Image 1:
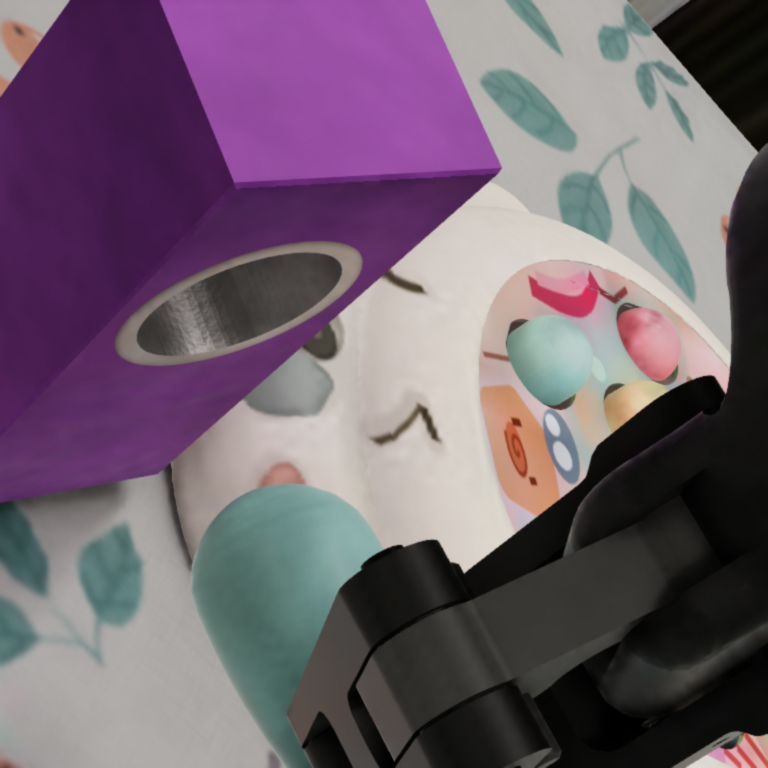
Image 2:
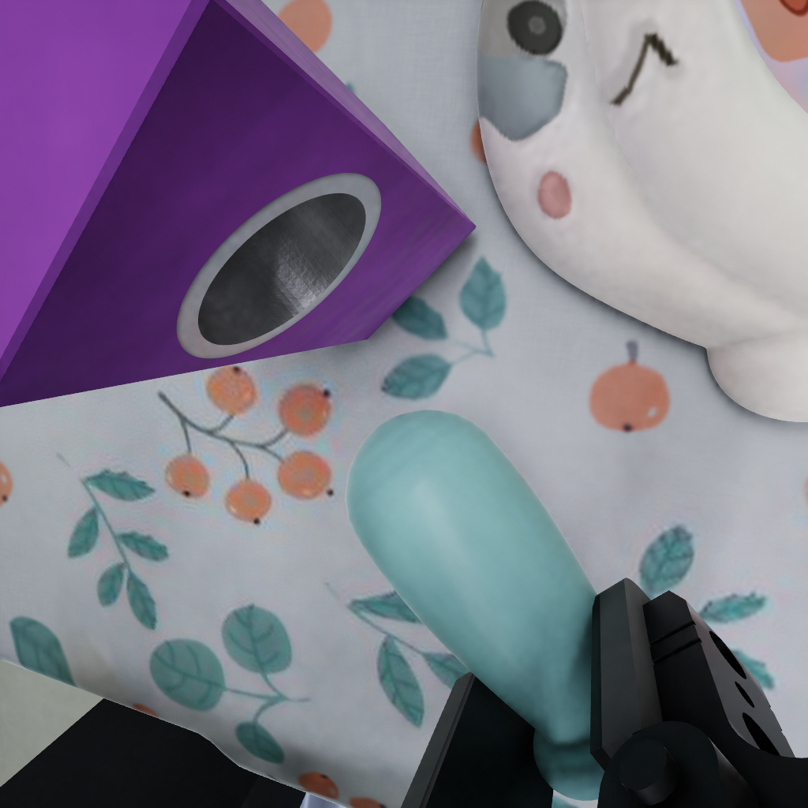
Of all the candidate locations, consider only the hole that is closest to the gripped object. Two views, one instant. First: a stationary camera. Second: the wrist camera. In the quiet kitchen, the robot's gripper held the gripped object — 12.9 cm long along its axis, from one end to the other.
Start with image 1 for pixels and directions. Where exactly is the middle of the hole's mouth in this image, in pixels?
[240, 305]

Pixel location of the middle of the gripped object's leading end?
[247, 497]

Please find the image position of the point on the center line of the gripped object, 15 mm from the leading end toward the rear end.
[286, 573]

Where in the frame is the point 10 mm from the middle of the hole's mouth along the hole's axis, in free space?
[261, 356]

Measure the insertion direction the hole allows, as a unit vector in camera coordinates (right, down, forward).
[-0.37, -0.89, 0.27]

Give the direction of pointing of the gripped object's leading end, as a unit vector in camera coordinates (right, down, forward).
[-0.46, -0.82, 0.35]

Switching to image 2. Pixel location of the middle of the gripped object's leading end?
[378, 427]

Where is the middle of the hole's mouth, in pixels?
[288, 276]

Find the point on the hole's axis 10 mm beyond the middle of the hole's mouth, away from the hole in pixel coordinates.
[321, 315]

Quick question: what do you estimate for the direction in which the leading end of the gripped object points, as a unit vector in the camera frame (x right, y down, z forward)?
[-0.61, -0.77, 0.19]

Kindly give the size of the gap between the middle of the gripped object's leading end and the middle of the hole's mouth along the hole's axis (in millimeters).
33.0 mm

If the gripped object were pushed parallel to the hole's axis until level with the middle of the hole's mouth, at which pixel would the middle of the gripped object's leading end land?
[277, 310]

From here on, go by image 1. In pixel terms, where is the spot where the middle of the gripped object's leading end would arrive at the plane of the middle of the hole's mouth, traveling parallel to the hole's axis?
[180, 327]

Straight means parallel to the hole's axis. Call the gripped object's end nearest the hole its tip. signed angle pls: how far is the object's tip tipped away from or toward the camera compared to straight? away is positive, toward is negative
+6°

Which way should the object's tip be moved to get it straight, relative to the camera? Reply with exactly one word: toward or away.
toward

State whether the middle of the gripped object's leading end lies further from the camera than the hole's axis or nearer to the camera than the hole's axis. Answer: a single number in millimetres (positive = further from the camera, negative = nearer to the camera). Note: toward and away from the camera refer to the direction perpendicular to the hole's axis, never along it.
-1.1

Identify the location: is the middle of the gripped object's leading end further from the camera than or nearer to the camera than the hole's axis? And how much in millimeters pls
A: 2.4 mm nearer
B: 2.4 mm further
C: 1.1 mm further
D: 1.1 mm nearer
D

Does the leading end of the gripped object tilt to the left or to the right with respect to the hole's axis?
left

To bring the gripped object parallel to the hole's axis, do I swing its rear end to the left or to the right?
left

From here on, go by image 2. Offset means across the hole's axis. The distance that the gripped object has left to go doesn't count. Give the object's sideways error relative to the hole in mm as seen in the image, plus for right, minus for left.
-6.0 mm
